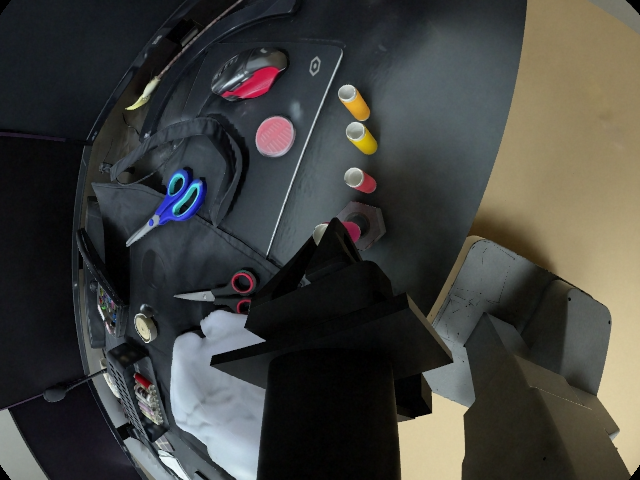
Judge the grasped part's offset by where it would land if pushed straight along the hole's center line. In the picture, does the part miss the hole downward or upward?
It misses downward in the picture.
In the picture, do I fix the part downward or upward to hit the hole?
Fix it upward in the picture.
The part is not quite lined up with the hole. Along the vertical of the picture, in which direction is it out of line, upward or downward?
Downward
